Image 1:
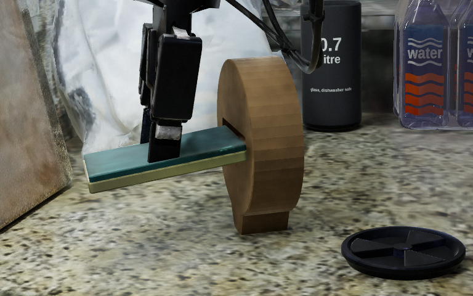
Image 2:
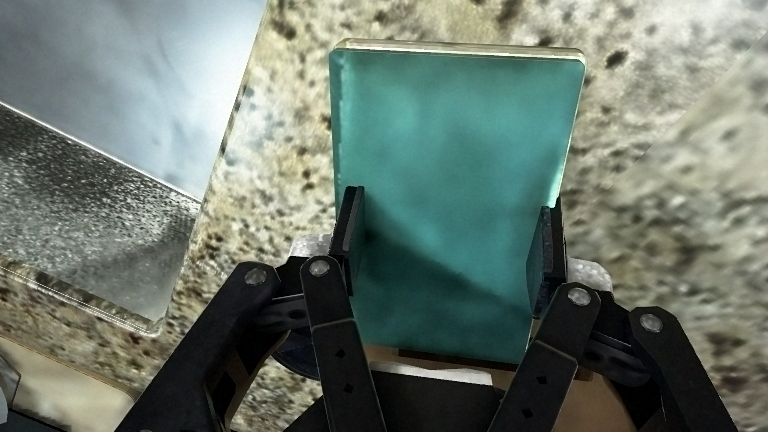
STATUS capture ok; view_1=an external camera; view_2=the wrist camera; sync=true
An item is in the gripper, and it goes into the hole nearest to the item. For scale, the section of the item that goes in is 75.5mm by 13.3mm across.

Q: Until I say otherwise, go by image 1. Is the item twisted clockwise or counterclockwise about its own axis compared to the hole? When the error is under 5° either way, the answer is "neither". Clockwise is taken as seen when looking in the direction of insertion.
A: neither

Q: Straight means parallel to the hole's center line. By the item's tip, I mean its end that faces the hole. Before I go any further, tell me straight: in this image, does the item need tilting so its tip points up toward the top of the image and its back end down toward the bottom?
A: No

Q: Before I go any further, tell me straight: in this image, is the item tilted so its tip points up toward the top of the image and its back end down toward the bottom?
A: Yes

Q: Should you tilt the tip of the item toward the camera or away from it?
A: away

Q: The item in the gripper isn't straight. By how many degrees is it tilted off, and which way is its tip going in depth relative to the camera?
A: 2°, tip toward the camera

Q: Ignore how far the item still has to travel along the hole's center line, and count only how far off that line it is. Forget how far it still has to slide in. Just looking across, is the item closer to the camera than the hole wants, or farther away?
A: closer

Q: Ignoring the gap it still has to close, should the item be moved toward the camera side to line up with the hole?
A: No
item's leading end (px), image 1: [236, 141]
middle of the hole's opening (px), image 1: [233, 137]
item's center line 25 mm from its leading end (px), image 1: [205, 148]
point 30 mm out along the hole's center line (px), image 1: [197, 141]
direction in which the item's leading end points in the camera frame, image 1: [0.96, -0.20, 0.18]
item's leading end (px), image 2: [432, 342]
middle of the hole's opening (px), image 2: [491, 349]
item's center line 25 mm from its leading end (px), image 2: [435, 295]
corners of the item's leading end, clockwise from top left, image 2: [348, 321], [522, 342], [524, 365], [341, 342]
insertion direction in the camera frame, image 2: [0.02, 0.80, 0.60]
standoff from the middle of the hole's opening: 0.0030 m
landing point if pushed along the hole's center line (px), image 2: [431, 346]
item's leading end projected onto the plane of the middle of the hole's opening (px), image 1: [240, 141]

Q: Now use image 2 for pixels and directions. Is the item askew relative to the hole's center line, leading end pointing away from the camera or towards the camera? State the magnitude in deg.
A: 7° towards

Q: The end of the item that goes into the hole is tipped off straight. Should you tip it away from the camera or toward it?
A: away
